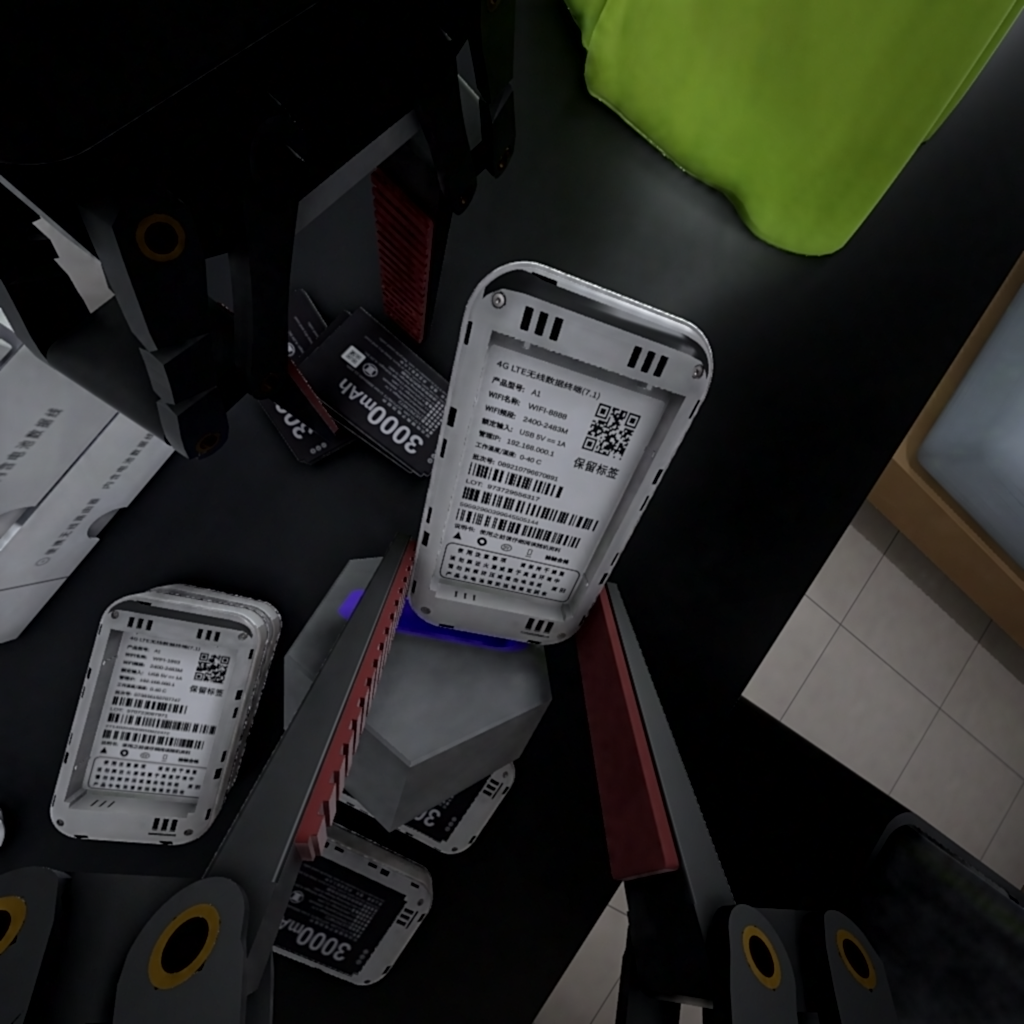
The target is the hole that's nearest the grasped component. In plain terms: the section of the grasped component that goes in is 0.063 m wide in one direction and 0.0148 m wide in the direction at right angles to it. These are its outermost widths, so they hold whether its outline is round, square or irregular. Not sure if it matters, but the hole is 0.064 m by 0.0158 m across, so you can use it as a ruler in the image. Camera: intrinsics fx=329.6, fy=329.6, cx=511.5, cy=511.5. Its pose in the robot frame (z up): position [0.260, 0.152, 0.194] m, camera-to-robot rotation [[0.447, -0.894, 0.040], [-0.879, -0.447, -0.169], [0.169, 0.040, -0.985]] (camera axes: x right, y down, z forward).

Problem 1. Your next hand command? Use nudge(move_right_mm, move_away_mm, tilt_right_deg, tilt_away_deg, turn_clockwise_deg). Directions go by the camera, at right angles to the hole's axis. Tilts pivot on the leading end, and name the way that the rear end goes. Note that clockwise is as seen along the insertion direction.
nudge(-19.0, 4.0, 0, 0, 0)
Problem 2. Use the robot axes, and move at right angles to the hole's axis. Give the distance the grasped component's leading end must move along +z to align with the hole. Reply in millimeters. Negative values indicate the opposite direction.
-6.3
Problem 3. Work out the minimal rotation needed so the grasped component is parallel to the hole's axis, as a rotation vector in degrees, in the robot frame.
[0, 0, 0]
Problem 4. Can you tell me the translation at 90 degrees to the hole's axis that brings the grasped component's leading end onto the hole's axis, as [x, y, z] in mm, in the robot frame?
[-1.0, 18.4, -6.3]
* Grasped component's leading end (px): [489, 627]
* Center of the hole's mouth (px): [439, 620]
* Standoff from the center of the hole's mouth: 8.4 mm
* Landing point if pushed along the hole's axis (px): [483, 642]
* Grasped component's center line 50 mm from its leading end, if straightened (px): [532, 513]
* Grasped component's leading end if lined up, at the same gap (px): [444, 604]
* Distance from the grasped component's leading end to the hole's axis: 19.5 mm
